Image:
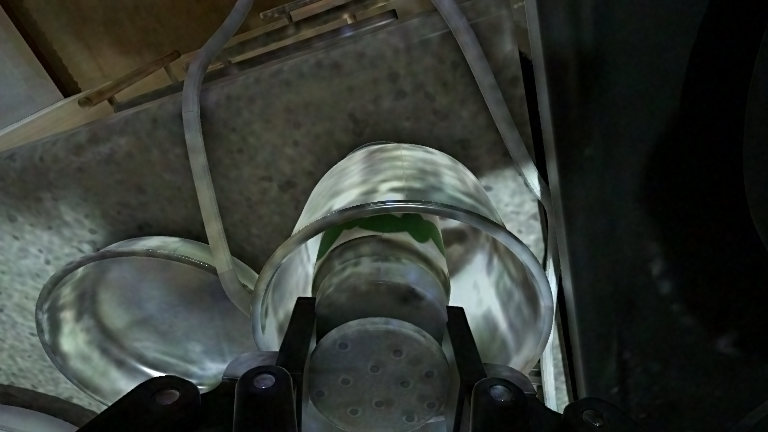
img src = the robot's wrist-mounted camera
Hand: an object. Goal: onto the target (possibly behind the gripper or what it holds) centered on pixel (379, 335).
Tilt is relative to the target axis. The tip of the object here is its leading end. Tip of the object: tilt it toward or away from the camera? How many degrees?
Toward, 7°
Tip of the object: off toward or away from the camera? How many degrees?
Away, 7°
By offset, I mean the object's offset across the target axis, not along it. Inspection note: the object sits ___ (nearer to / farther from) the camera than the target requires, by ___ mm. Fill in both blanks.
Farther from, 2.9 mm
